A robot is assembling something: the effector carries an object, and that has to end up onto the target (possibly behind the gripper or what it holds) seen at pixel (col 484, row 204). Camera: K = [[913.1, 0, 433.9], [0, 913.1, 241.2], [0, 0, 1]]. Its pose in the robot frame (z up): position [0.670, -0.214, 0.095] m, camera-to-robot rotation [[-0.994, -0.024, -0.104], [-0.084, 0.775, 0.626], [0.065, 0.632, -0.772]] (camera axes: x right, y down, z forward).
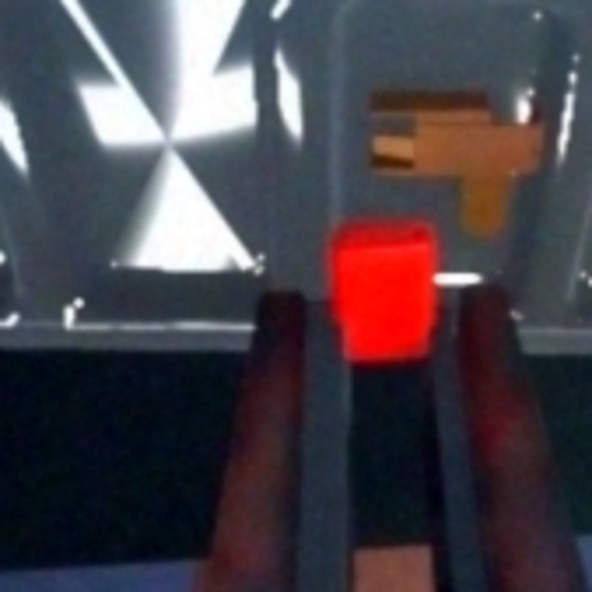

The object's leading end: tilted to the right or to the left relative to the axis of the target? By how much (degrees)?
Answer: 1° left
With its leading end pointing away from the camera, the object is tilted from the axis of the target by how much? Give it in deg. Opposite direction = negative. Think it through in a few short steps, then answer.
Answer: If it were straight, the object would be seen about 41° from end-on
It's seen about 34° from end-on
Its tail end leans 41 - 34 = 7° nearer to the camera, so its leading end points further from the camera
Answer: 7
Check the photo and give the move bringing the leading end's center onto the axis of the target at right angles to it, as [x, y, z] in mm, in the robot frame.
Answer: [-10.2, 2.4, 0.0]
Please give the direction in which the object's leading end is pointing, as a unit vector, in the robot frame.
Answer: [0.00, 0.13, -0.99]
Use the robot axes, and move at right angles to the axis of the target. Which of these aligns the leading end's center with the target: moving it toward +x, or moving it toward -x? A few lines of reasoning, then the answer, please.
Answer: Move to the right ≈ 9.6 mm, along [-0.99, -0.17, 0.00]
Move further from the camera ≈ 4.1 mm, along [-0.17, 0.99, 0.00]
x: 9.6 × -0.99 + 4.1 × -0.17 = -10.2 mm
Answer: -x
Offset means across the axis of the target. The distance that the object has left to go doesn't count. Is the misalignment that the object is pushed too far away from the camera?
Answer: No
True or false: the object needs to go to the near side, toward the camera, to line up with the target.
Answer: False
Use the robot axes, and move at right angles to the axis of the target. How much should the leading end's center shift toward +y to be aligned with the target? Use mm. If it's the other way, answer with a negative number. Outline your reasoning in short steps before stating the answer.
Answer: Move to the right ≈ 9.6 mm, along [-0.99, -0.17, 0.00]
Move further from the camera ≈ 4.1 mm, along [-0.17, 0.99, 0.00]
y: 9.6 × -0.17 + 4.1 × 0.99 = 2.4 mm
Answer: 2.4
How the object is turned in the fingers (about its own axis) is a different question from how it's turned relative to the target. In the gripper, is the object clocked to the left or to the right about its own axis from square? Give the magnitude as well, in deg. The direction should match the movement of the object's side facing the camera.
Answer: 0°
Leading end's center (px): (383, 277)
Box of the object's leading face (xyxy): [330, 217, 432, 333]
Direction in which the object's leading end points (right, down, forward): [-0.08, -0.53, 0.84]
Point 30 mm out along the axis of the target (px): (529, 456)
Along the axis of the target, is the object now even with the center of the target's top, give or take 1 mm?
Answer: No
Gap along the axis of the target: 13.7 mm
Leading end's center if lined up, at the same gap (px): (501, 301)
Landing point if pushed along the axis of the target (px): (379, 180)
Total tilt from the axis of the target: 7°
